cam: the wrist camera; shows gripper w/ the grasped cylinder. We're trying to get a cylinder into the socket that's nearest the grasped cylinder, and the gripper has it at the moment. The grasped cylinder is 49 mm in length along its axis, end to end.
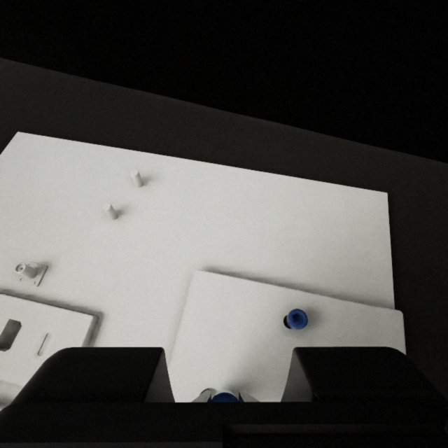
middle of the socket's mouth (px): (210, 403)
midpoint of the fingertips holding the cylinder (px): (223, 398)
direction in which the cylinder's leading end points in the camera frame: [0.01, 0.51, 0.86]
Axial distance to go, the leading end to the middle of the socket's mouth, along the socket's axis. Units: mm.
Unclear from nearly end-on: roughly 0 to 19 mm. A look from the side would help.
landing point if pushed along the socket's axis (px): (225, 404)
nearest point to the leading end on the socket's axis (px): (209, 404)
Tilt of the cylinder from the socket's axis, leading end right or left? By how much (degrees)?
Can't tell exactly from this view: somewhere between 27° left and 31° right. I'd look again from closer, or from another side.
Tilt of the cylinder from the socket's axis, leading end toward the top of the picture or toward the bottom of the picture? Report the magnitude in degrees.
Unclear from this view: probably between 24° up and 34° down. I'd look again from closer, or from another side.
